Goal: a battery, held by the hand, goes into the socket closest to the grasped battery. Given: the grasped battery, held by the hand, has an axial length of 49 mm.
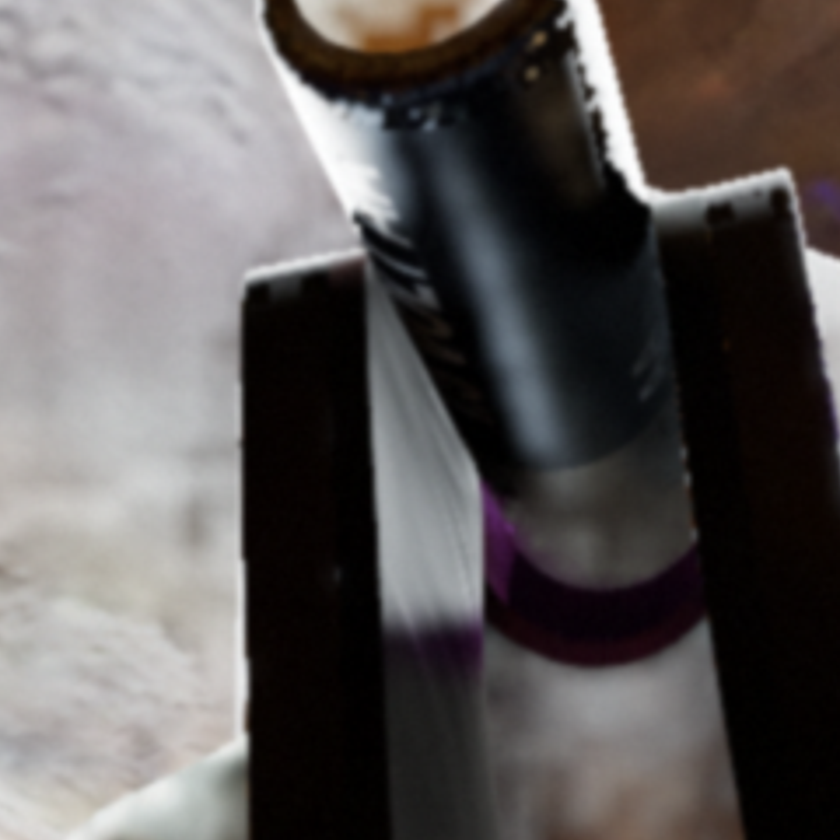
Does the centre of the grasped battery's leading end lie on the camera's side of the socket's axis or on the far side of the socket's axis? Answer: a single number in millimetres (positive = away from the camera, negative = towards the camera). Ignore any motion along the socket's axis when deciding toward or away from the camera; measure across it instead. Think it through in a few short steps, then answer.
Leading end at [613, 495], socket at [594, 518]
Gap along the axis ≈ 1.5 mm
Pushed straight in, it lands at [615, 502]
Its miss has a component of 11.8 px away from the camera
Scale that way ≈ 15.13 px/mm
Offset = 11.8 / 15.13 = 0.8 mm
Answer: 0.8

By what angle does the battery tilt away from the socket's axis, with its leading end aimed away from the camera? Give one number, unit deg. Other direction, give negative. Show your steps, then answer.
If it were straight, the battery would be seen about 17° from end-on
It's seen about 26° from end-on
Its tail end leans 26 - 17 = 9° away from the camera, so its leading end points towards the camera
Answer: -9

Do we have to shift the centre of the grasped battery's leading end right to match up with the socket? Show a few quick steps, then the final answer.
Leading end at [613, 495], socket at [594, 518]
Gap along the axis ≈ 1.5 mm
Pushed straight in, it lands at [615, 502]
Its miss has a component of 23.1 px right
Scale that way ≈ 16.14 px/mm
Offset = 23.1 / 16.14 = 1.4 mm
Answer: no

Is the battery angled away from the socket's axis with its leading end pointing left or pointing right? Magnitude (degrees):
right, 3°
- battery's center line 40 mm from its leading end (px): [490, 101]
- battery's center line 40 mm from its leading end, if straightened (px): [565, 218]
